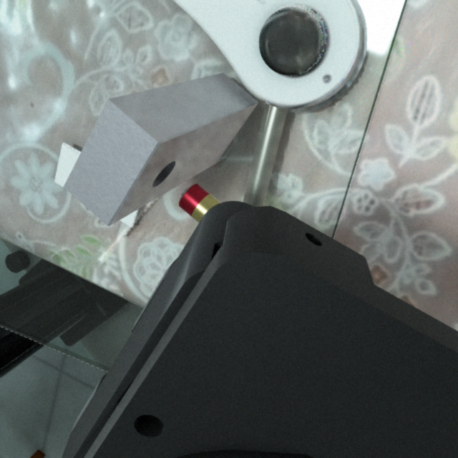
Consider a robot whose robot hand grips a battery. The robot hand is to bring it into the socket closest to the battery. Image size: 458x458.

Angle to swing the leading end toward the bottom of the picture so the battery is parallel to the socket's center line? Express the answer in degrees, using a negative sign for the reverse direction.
-1.4

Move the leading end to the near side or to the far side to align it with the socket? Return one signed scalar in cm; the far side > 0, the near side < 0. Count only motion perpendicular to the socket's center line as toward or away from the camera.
-0.52

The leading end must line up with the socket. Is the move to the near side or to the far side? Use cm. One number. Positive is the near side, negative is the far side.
0.52

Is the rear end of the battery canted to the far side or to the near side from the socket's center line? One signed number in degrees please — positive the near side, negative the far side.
3.7

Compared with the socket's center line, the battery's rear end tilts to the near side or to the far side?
near side
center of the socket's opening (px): (164, 174)
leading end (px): (184, 191)
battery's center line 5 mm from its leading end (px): (195, 200)
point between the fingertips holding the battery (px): (265, 261)
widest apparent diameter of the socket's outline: 34 px
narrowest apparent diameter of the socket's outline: 8 px
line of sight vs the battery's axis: 75.6°
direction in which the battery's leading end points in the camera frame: [-0.76, -0.63, 0.14]
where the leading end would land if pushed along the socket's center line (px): (166, 176)
